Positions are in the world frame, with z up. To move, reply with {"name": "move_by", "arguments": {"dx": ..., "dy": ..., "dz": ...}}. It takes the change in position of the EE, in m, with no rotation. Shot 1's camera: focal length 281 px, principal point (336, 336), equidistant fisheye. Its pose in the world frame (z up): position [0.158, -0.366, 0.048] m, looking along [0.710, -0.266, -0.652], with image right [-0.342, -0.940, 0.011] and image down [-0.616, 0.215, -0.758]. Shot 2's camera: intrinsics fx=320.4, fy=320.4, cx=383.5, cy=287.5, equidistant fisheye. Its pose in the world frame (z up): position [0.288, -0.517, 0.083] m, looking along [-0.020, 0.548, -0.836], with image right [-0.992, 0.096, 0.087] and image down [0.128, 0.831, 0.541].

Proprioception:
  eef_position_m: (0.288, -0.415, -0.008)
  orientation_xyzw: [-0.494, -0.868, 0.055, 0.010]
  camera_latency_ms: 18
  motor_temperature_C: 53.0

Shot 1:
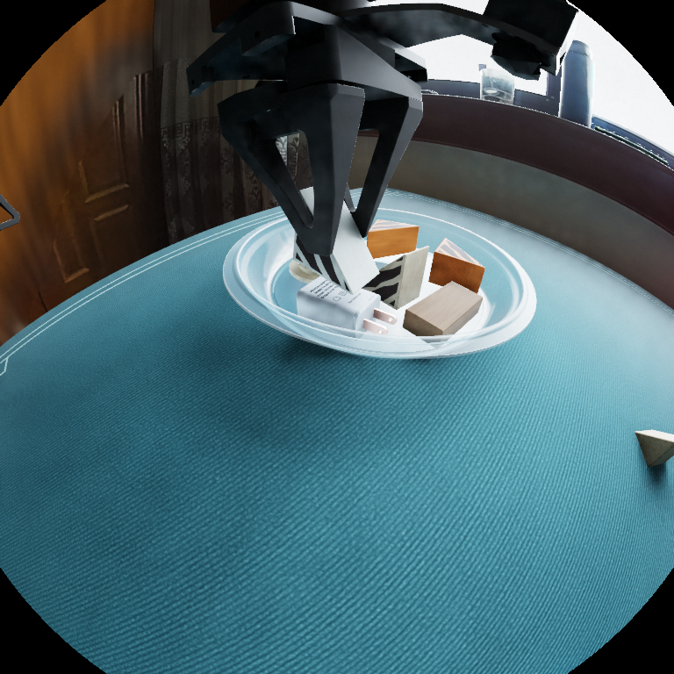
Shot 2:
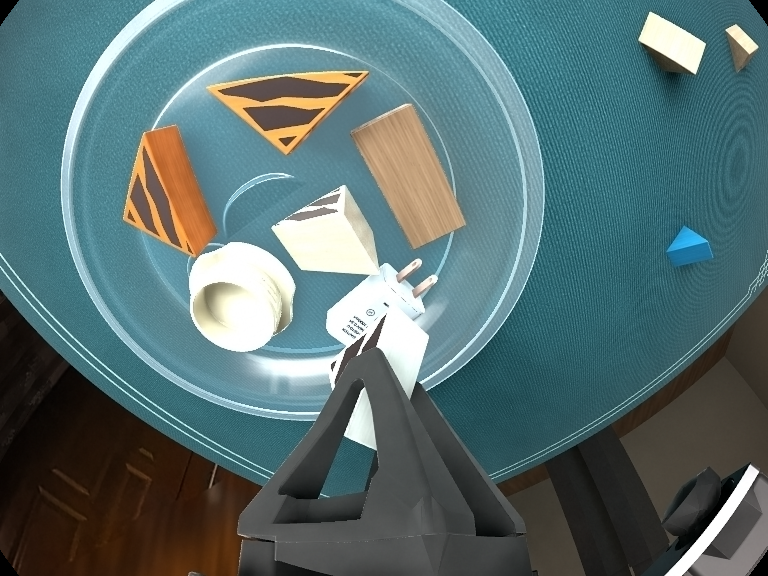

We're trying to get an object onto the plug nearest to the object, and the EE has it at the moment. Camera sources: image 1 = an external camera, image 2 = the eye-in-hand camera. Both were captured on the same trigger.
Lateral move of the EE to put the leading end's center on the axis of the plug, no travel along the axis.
{"name": "move_by", "arguments": {"dx": 0.000, "dy": -0.002, "dz": 0.000}}
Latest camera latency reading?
18 ms
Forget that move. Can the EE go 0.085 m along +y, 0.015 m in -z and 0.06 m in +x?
{"name": "move_by", "arguments": {"dx": 0.060, "dy": 0.085, "dz": -0.015}}
